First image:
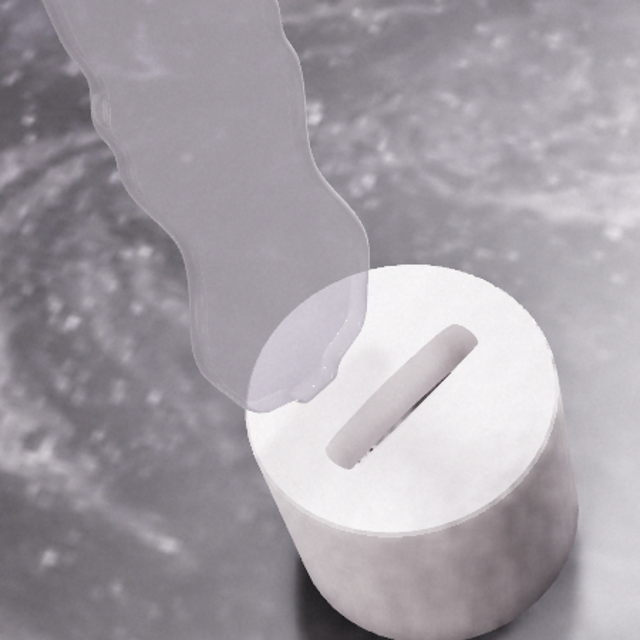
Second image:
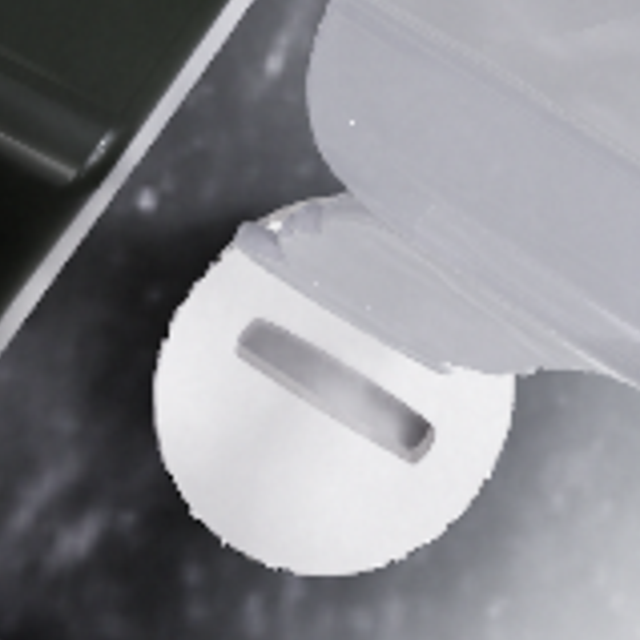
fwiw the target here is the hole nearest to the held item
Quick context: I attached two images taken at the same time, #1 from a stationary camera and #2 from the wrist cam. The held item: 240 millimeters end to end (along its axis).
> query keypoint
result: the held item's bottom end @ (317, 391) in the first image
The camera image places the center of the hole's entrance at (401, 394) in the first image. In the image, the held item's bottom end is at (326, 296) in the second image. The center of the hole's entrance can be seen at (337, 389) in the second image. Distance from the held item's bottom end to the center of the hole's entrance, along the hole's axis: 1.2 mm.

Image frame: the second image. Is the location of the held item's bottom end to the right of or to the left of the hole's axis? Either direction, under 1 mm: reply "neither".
Left
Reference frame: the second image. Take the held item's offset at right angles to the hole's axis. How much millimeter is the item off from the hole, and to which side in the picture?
1.5 mm to the left
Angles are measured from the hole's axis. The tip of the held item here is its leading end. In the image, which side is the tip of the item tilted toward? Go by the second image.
Left
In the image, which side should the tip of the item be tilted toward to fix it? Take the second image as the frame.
Right
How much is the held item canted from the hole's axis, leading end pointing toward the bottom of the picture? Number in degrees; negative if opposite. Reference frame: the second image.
+6
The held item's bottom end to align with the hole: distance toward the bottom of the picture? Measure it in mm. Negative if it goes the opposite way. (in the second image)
+10.8
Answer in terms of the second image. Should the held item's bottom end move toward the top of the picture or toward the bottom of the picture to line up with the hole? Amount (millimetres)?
10.8 mm down
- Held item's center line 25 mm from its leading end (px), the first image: (262, 255)
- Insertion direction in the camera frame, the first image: [0.03, 0.39, 0.92]
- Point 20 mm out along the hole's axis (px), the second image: (336, 417)
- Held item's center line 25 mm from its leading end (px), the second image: (364, 290)
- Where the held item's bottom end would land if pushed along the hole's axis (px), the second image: (326, 295)
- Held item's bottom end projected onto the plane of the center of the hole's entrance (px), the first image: (319, 395)
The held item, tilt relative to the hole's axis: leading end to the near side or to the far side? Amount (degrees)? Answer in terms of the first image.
11 degrees to the near side
